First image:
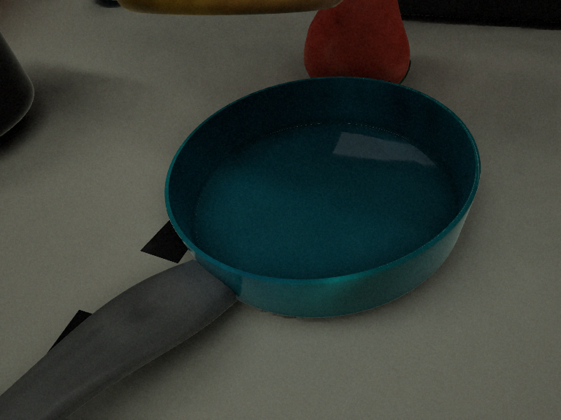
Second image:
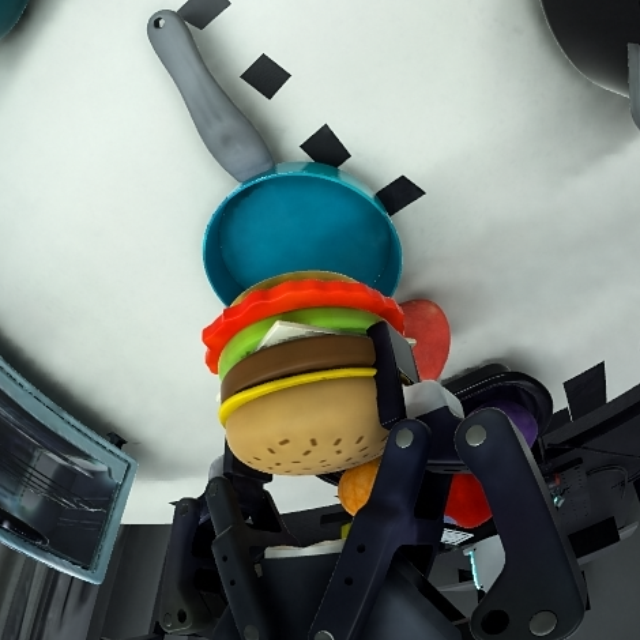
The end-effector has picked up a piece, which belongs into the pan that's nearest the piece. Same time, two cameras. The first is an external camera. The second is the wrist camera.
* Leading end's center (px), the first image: (234, 9)
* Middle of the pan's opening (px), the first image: (313, 154)
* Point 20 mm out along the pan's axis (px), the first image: (307, 108)
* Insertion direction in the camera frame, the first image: [0.16, 0.69, 0.71]
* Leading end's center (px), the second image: (300, 314)
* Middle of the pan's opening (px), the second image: (300, 268)
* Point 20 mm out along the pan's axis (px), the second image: (297, 290)
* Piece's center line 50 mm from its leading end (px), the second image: (320, 429)
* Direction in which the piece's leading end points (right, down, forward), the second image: [-0.15, -0.75, 0.65]
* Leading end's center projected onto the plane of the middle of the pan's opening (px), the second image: (308, 244)
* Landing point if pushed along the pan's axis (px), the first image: (269, 162)
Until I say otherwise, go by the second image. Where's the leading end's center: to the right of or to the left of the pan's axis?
Right
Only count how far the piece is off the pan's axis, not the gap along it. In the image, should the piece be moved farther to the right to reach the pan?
No
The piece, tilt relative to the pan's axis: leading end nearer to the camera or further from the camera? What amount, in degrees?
Nearer, 12°
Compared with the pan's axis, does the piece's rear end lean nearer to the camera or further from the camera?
Further
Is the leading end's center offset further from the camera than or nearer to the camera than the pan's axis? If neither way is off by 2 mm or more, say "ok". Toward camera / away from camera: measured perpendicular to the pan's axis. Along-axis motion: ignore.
Nearer
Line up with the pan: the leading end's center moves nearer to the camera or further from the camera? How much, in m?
Further, 0.0164 m
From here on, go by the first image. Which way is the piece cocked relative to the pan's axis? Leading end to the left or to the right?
Left
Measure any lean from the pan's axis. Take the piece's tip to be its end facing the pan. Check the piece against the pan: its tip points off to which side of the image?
Left
